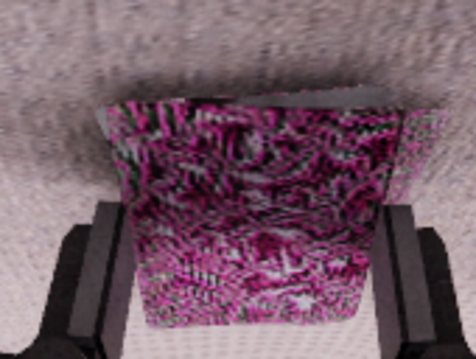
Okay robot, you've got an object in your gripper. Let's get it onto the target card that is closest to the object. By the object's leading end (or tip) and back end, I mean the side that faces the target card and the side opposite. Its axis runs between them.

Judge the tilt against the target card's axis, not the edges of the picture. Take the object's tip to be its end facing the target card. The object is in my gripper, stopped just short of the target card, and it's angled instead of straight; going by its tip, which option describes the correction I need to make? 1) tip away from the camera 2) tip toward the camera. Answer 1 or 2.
2
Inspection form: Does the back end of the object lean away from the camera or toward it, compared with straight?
The back end leans 12° toward the camera.
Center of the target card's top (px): [258, 200]
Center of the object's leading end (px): [255, 233]
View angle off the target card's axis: 64°
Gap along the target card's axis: 8.8 mm
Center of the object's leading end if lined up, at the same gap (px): [259, 233]
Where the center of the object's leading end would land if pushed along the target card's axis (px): [255, 199]
